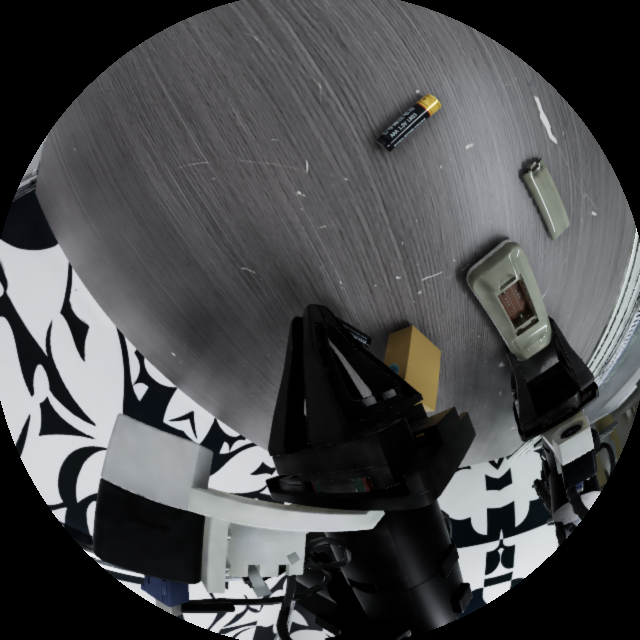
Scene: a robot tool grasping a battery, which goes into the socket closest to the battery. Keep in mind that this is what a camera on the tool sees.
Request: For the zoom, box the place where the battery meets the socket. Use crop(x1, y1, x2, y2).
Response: crop(300, 310, 400, 410)
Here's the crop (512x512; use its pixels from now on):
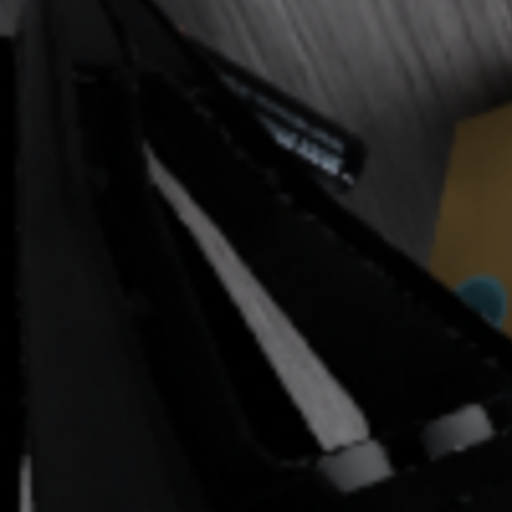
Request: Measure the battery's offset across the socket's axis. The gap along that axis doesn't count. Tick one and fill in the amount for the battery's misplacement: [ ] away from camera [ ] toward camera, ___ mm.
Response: Away from camera, 10 mm
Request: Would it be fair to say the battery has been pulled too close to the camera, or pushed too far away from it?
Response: pushed
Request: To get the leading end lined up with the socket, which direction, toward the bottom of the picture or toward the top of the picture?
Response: Down
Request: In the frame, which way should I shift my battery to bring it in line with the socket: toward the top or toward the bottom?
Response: bottom
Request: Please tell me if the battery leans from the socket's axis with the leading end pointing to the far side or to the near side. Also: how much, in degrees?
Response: Far side, 5 deg
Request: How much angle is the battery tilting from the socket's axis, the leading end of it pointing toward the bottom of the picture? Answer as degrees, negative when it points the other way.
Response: -4
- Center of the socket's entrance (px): (468, 319)
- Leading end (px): (343, 167)
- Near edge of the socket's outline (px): (490, 335)
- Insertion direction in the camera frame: [0.79, 0.53, 0.31]
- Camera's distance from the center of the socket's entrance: 17.3 cm
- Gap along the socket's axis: 0.027 m
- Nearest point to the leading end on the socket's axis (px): (341, 235)
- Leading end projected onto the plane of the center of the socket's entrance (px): (465, 252)
